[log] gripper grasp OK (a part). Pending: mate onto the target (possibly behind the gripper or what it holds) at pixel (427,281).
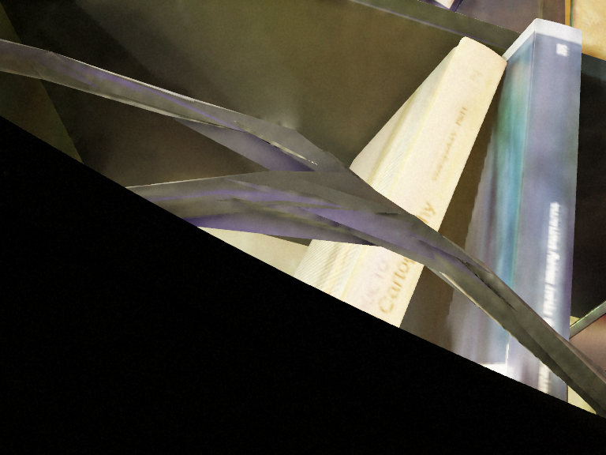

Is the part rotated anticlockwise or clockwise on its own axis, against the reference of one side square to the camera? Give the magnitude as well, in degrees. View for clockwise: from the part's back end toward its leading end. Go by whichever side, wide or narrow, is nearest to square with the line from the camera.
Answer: anticlockwise, 17 degrees
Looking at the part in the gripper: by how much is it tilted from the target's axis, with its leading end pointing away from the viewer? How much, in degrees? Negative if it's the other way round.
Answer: 1
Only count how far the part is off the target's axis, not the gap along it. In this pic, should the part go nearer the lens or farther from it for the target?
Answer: Nearer
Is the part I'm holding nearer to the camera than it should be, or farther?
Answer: It's farther than it should be.
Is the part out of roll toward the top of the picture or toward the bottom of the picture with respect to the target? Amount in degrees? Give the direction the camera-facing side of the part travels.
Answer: up, 1 degree
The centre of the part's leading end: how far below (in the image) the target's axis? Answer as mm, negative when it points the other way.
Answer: 14
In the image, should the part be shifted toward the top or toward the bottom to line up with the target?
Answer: Toward the top
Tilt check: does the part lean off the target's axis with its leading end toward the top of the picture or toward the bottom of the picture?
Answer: down
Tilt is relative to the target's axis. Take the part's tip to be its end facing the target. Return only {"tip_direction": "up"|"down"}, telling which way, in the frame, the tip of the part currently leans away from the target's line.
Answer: {"tip_direction": "down"}
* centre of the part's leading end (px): [359, 288]
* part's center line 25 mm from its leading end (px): [323, 268]
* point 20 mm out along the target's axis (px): [395, 272]
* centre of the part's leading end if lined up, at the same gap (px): [369, 265]
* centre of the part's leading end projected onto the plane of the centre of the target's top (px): [416, 303]
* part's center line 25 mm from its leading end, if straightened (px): [319, 278]
